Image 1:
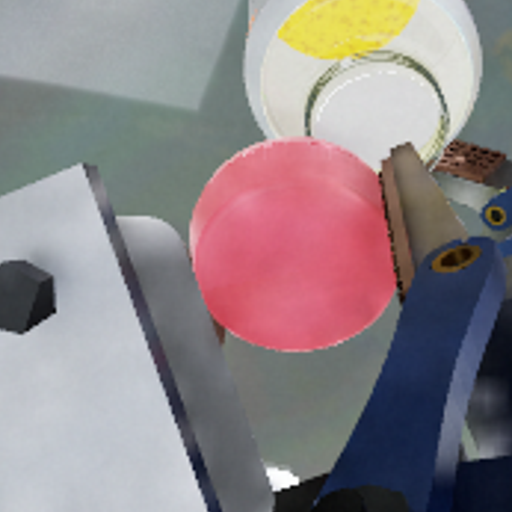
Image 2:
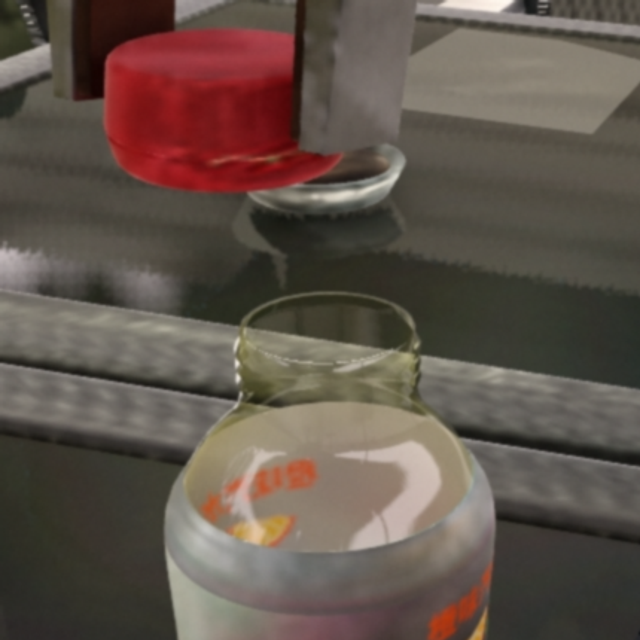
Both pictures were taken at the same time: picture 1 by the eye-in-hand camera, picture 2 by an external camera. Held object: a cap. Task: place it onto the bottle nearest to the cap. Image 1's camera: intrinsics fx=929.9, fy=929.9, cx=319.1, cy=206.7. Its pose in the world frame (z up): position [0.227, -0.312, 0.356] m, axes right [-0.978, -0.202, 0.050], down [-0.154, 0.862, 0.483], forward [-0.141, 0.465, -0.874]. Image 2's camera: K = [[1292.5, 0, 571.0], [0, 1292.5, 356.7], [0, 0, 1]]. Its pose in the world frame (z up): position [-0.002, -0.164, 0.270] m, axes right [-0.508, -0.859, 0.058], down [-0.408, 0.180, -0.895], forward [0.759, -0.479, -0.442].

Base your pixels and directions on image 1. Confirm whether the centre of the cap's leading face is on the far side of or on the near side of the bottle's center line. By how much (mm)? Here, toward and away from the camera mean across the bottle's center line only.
3.3 mm to the far side
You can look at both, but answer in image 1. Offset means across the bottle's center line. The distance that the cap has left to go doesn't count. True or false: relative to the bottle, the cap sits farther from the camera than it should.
True
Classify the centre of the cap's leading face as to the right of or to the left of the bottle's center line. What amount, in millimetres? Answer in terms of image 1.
19.6 mm left
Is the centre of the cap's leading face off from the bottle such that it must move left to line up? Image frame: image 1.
No
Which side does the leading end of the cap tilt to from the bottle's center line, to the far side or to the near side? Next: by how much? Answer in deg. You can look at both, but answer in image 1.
0 degrees
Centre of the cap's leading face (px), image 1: [295, 221]
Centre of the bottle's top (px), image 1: [379, 134]
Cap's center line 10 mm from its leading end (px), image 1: [296, 248]
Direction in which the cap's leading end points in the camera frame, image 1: [-0.05, -0.49, 0.87]
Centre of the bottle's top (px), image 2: [328, 326]
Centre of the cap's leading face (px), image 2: [231, 158]
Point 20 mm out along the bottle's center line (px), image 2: [325, 216]
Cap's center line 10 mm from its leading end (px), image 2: [227, 99]
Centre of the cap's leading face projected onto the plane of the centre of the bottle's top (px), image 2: [240, 297]
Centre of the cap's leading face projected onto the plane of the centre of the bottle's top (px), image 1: [291, 162]
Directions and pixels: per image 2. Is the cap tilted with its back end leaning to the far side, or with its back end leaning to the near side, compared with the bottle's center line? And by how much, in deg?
0 degrees
